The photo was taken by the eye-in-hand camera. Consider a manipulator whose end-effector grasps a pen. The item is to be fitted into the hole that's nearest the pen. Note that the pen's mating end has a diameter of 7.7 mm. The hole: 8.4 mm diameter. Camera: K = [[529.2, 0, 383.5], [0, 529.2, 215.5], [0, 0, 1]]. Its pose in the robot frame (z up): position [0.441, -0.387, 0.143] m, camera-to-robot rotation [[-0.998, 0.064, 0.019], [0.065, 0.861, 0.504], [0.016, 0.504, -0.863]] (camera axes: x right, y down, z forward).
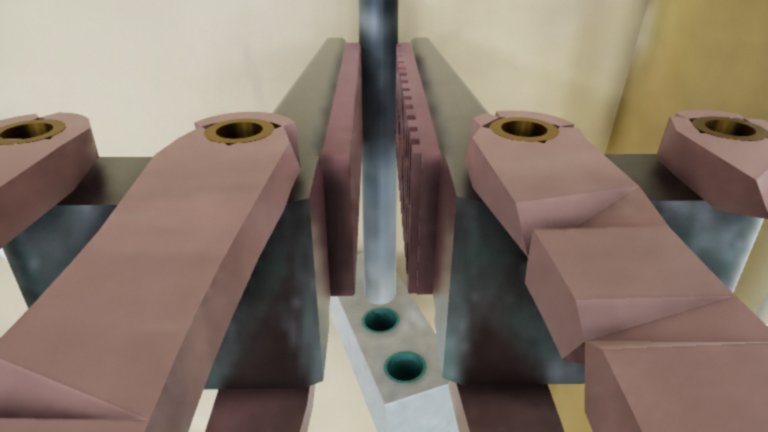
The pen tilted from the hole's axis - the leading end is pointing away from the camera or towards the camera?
Towards

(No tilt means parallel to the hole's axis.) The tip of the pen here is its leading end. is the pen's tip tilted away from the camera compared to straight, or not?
no

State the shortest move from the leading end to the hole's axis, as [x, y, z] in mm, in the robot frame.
[0.5, 0.0, -3.1]

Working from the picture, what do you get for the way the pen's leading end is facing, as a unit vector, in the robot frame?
[0.06, 0.99, 0.08]

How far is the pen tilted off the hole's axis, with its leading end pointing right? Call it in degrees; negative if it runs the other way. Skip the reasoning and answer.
-4

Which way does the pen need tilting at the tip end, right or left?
Right

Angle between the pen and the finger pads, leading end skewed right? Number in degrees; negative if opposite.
0

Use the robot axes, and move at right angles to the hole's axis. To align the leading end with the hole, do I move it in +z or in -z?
-z

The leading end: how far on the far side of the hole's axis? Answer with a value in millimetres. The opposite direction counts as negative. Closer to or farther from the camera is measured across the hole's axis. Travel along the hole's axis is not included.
-3.2

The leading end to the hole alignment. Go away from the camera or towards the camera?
Away

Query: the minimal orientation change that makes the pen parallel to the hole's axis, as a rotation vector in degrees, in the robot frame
[-5, 0, 4]
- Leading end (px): (380, 297)
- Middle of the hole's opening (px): (380, 319)
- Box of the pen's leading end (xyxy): [364, 288, 395, 306]
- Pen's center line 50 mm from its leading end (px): (378, 93)
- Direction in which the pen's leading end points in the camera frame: [0.00, 0.90, 0.43]
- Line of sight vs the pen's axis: 56°
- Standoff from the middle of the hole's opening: 10.1 mm
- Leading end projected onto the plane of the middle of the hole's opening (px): (382, 328)
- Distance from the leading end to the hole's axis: 3.2 mm
